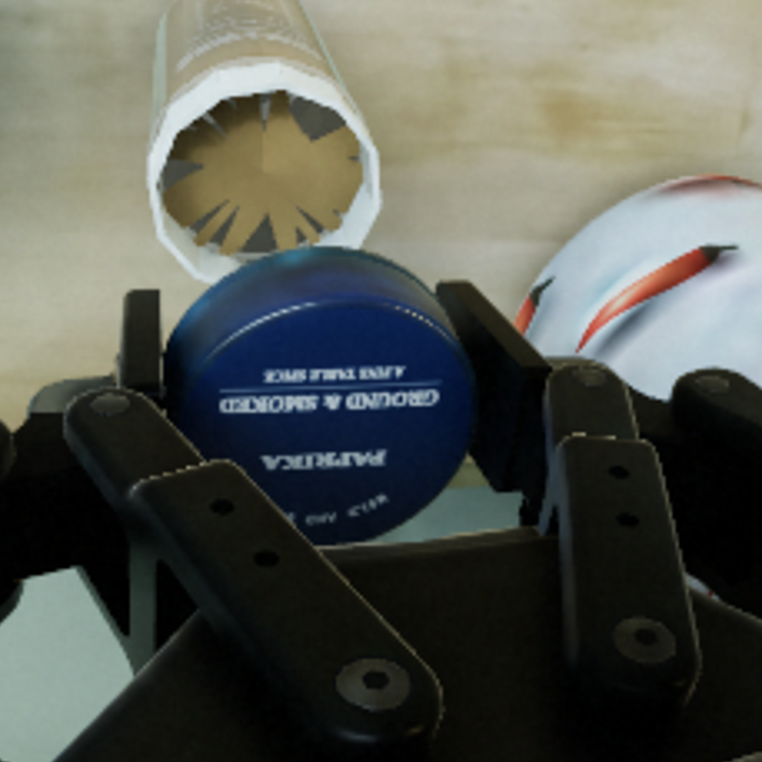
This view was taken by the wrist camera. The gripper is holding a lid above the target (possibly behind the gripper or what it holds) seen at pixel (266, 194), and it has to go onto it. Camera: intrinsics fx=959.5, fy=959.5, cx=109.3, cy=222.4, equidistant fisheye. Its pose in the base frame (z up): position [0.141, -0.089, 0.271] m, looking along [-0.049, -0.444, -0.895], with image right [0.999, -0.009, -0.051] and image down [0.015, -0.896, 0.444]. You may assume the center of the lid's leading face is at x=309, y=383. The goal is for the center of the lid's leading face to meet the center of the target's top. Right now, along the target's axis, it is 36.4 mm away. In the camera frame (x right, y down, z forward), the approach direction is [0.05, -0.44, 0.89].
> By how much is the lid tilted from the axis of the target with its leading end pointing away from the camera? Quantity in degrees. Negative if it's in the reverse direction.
1
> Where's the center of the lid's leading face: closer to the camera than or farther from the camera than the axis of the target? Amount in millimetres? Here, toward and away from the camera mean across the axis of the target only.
Farther, 18.8 mm
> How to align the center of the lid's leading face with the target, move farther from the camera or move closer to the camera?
Closer
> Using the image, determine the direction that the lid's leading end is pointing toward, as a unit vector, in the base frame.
[-0.04, -0.04, -1.00]
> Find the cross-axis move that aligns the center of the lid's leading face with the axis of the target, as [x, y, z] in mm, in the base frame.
[-5.2, 18.1, 0.0]
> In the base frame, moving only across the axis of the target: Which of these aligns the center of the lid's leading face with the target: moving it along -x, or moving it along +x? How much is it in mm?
-x, 5.2 mm
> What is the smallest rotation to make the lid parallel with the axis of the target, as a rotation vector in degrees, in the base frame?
[2, -2, 0]
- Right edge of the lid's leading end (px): x=454, y=344
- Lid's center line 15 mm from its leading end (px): x=325, y=436
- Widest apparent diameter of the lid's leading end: 303 px
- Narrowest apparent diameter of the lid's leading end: 247 px
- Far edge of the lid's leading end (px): x=332, y=493
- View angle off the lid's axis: 36 degrees
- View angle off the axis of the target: 25 degrees
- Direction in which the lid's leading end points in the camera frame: [0.01, -0.41, 0.91]
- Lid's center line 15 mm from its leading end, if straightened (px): x=321, y=438
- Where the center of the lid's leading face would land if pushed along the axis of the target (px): x=286, y=276
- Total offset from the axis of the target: 18.8 mm
